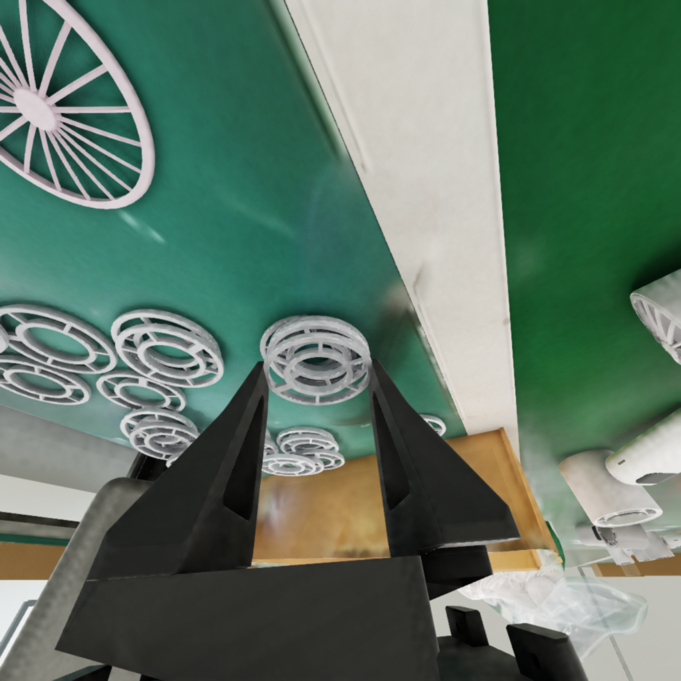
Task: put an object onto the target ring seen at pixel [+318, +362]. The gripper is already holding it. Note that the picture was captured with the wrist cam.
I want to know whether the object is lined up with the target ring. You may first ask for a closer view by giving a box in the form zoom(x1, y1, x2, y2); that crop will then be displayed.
zoom(210, 240, 390, 420)
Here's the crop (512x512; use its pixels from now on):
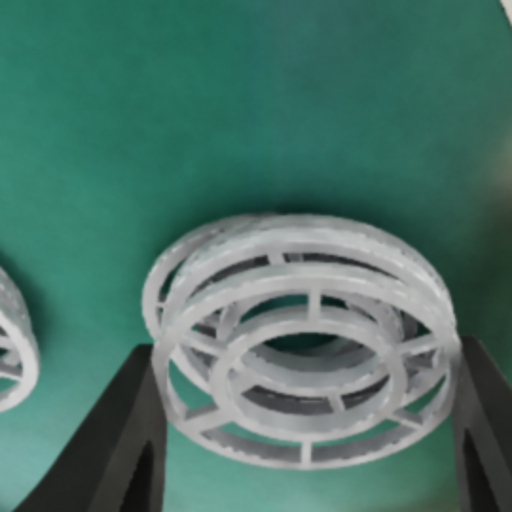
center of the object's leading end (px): (309, 366)
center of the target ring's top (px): (310, 347)
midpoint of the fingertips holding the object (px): (309, 358)
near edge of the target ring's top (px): (317, 242)
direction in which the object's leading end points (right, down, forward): [-0.06, -0.71, 0.70]
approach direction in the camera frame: [0.00, -0.74, 0.67]
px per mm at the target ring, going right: 5.6
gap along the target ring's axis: 6 mm
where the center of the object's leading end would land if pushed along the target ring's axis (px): (311, 339)
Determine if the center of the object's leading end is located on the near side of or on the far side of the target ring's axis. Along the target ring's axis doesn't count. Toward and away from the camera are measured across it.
near side
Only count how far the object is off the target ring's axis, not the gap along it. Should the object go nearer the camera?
No
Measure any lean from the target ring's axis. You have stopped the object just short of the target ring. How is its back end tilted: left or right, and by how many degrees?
Right, 3°
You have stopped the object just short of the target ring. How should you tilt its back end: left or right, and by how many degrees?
Left, 3°
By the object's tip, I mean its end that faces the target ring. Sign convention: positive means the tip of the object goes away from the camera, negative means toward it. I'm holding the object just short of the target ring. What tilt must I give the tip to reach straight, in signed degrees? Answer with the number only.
-3
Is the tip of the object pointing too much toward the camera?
No
